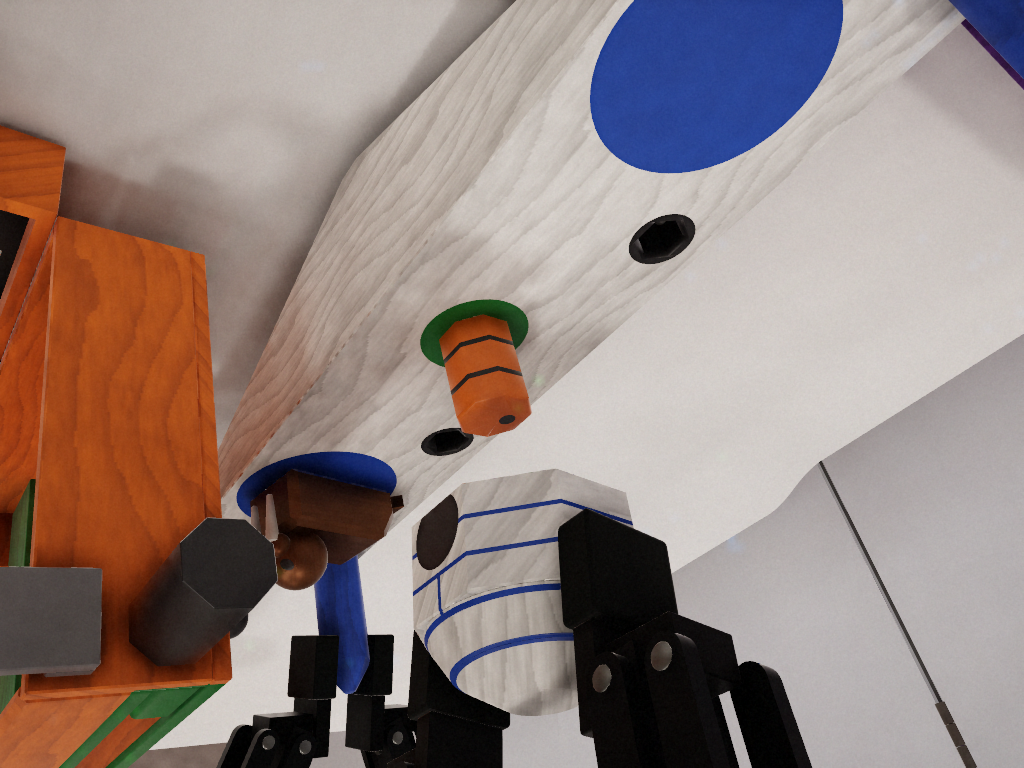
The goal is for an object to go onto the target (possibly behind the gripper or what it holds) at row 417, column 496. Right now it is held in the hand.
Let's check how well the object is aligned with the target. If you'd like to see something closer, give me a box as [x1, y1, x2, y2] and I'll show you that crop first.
[240, 278, 730, 768]
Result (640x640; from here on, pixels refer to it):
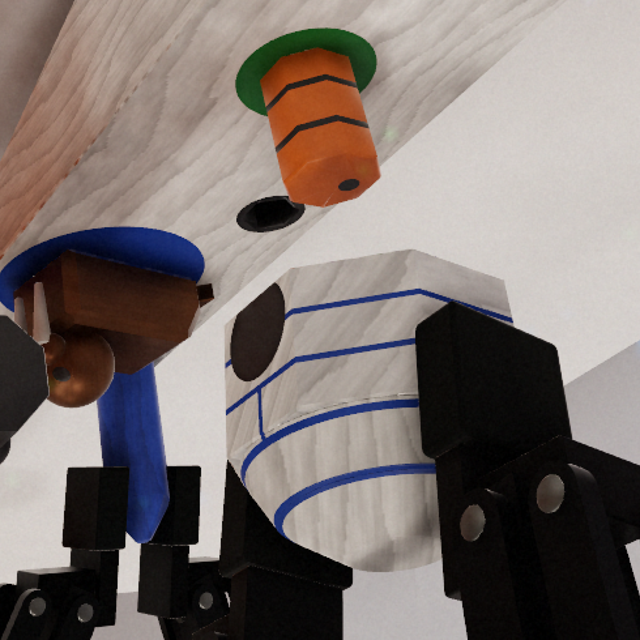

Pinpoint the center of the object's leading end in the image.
(370, 328)

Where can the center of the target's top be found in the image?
(334, 181)

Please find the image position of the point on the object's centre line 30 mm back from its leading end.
(397, 547)

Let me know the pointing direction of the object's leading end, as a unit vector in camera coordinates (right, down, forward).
[-0.10, -0.77, 0.63]

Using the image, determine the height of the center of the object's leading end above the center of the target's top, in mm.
25.9 mm

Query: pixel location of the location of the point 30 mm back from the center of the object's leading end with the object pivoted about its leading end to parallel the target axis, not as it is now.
(426, 549)

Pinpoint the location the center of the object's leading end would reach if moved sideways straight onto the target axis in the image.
(373, 334)

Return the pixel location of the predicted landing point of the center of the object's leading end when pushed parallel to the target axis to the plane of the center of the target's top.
(331, 174)

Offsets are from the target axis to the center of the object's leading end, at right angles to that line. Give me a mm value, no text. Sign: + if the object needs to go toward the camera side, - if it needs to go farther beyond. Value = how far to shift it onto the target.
-2.2

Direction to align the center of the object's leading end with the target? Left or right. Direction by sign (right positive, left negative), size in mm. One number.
0.2

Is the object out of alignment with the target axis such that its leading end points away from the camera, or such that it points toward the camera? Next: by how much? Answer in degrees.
Away, 7 degrees

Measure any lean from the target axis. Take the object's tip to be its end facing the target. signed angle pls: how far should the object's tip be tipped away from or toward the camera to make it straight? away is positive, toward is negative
-7°
